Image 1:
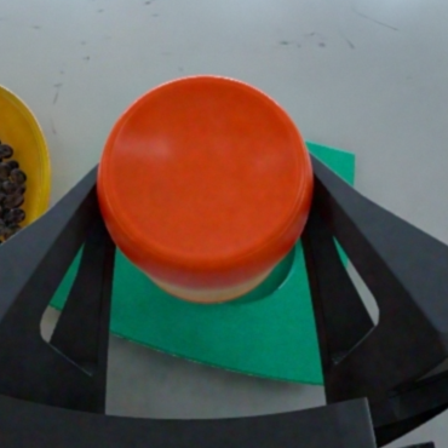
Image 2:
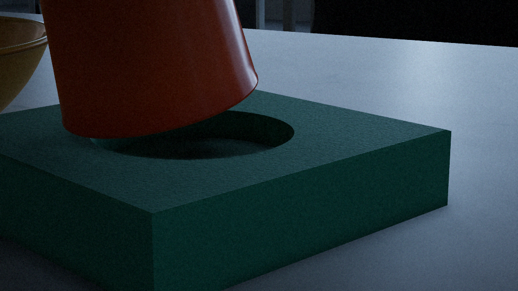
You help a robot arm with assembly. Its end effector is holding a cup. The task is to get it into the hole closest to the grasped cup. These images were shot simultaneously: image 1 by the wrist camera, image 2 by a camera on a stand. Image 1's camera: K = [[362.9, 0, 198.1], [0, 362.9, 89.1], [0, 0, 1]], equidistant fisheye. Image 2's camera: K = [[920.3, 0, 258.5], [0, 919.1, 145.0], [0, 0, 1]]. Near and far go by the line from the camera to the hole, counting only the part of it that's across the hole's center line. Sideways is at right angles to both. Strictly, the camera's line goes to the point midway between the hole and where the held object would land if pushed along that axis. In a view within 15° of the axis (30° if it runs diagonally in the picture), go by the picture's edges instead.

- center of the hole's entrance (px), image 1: (232, 233)
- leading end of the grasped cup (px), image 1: (207, 226)
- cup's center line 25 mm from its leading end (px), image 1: (207, 215)
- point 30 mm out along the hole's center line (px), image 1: (243, 208)
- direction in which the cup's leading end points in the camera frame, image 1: [0.03, 0.52, 0.85]
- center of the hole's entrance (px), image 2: (192, 131)
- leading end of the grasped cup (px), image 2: (161, 100)
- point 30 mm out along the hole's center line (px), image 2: (191, 46)
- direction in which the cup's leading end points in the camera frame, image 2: [0.19, 0.91, 0.36]
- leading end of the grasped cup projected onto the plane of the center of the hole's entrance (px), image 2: (162, 127)
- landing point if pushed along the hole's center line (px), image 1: (205, 234)

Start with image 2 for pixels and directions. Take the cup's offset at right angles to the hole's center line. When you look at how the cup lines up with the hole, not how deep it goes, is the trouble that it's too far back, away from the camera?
Yes

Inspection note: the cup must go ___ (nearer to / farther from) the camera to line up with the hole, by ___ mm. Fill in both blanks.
Nearer to, 7 mm

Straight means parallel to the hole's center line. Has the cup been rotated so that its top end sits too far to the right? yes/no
no

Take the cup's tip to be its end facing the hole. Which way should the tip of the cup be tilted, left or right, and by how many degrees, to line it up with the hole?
Left, 11 degrees

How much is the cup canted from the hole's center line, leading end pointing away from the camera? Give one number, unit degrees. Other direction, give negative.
6

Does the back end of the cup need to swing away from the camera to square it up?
Yes

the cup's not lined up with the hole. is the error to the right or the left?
to the left

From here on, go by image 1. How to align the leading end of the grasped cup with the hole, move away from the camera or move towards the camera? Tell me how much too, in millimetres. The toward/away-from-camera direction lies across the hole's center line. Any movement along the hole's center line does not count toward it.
5 mm away

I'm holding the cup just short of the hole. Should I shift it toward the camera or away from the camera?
I should shift it away from the camera.
